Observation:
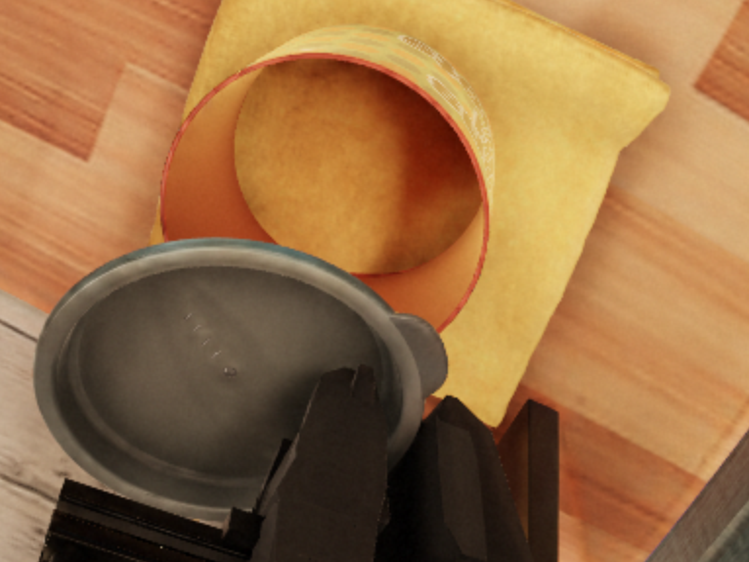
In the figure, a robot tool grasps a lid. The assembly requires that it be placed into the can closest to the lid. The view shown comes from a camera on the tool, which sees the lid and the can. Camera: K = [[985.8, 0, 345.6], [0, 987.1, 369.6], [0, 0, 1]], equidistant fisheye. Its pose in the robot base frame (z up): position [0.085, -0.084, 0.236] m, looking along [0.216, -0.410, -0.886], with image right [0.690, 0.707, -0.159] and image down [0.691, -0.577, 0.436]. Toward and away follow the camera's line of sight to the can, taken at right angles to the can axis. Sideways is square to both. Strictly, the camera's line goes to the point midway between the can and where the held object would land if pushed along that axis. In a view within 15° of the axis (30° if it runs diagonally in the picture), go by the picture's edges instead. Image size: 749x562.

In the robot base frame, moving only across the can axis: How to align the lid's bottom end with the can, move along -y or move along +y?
+y
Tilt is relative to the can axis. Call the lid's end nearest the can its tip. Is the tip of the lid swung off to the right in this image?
No.
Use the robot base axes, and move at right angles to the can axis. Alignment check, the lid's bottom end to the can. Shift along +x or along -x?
-x
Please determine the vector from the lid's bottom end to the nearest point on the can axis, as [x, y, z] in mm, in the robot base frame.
[-6.4, 21.0, 0.0]
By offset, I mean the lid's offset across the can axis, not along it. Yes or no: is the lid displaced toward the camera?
No
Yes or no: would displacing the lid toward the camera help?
Yes
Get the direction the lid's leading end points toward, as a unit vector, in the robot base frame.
[-0.34, 0.10, -0.94]
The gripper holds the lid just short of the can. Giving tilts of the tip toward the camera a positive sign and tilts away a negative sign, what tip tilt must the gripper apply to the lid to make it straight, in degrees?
-11°
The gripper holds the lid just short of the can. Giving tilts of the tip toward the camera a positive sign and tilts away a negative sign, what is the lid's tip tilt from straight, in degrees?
+11°
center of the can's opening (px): (319, 220)
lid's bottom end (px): (229, 376)
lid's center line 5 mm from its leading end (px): (227, 397)
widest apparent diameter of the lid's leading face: 324 px
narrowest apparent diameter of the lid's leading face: 232 px
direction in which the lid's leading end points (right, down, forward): [-0.02, -0.70, 0.72]
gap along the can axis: 29 mm
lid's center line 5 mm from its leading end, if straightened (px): (221, 389)
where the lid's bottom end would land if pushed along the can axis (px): (267, 311)
